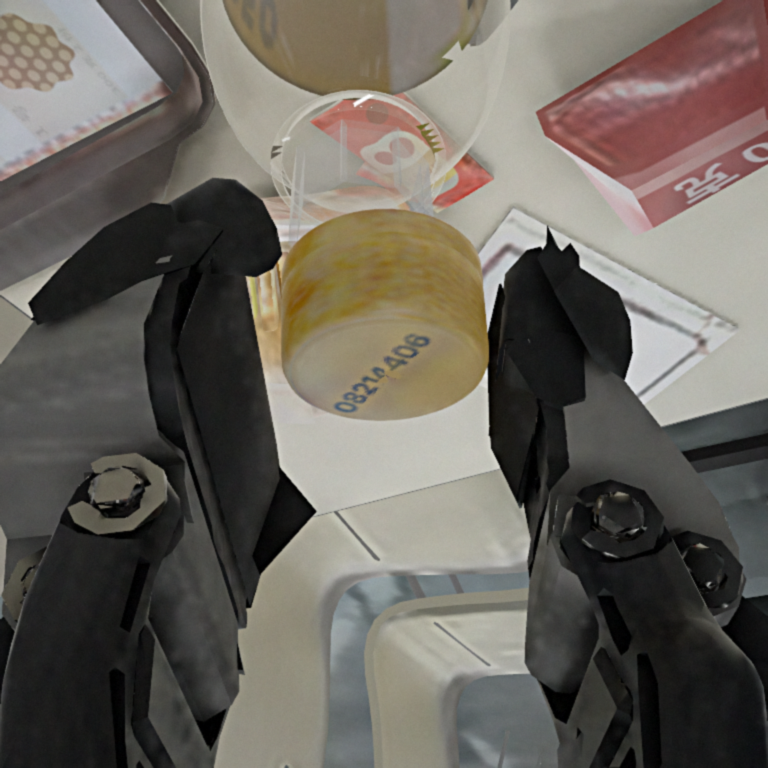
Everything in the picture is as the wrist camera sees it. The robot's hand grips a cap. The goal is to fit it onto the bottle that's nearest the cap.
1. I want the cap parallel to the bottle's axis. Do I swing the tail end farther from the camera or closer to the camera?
Closer
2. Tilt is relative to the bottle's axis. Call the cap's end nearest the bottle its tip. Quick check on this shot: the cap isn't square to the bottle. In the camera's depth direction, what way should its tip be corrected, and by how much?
Away from the camera, 5°
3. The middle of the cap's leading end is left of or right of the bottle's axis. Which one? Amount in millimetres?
Right, 3 mm
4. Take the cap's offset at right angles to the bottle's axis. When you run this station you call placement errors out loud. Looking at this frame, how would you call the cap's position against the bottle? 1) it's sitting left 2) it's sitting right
2
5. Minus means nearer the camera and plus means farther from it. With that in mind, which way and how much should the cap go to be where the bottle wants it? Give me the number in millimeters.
+5 mm
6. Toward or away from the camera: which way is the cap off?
Toward the camera
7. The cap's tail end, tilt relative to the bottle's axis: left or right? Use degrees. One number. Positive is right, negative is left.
1
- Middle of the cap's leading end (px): (381, 275)
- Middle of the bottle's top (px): (360, 231)
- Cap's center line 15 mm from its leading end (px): (385, 361)
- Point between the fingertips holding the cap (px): (383, 291)
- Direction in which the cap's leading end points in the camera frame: [-0.03, -0.85, 0.52]
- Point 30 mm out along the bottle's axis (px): (360, 379)
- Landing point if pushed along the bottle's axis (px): (380, 209)
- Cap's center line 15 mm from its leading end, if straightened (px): (383, 355)
